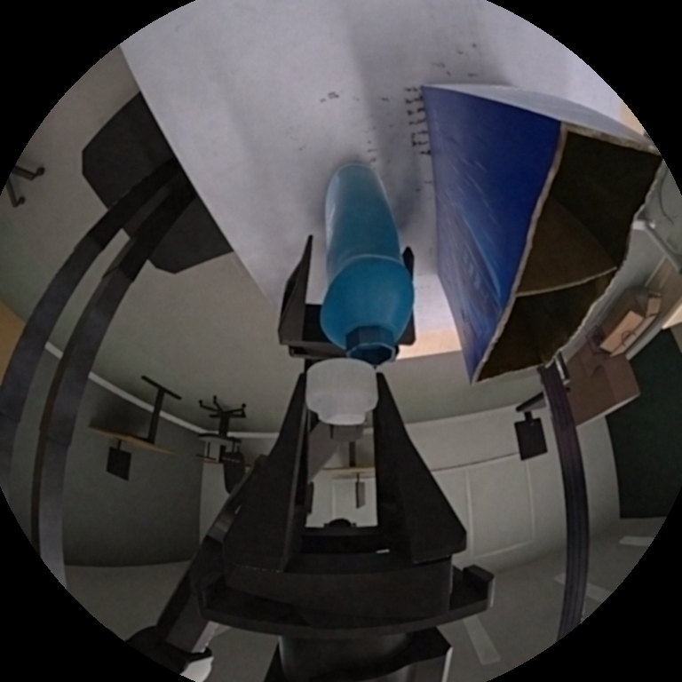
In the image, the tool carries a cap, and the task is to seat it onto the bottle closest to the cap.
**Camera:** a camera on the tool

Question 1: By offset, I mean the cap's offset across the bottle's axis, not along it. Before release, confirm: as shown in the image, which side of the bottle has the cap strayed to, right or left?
Left
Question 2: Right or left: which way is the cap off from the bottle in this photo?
It's off to the left.
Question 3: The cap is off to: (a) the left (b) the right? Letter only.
a
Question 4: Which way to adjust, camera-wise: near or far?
Far.
